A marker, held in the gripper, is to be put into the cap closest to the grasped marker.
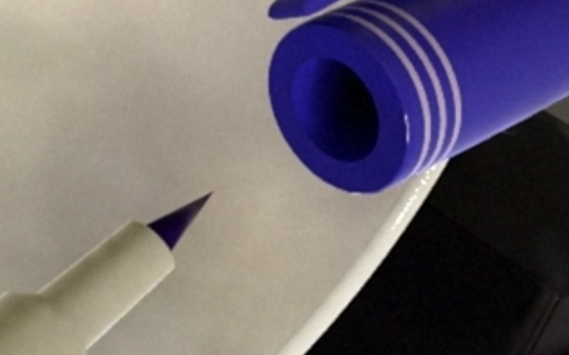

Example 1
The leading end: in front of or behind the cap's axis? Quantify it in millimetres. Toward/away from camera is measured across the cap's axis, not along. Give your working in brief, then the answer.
Leading end at (214, 190), cap at (334, 109)
Gap along the axis ≈ 22.7 mm
Pushed straight in, it lands at (403, 102)
Its miss has a component of 64.3 px toward the viewer
Scale that way ≈ 7.3 px/mm
Offset = 64.3 / 7.3 = 8.8 mm
Answer: in front, 8.8 mm
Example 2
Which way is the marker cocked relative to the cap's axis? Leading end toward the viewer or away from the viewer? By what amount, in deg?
toward, 9 degrees
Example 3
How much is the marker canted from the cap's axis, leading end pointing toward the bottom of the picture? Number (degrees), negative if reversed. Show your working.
Leading end at (214, 190)
20 mm back along its center line: (50, 330)
If it were straight, that would be at (33, 275)
The difference has a component of 58.1 px toward the bottom of the picture
At about 11.82 px/mm, that's 58.1 / 11.82 = 4.9 mm
Its rear end leans asin(4.9 / 20) = 14° that way, so its leading end points toward the top of the picture
Answer: -14
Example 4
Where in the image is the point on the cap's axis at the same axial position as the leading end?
(152, 193)
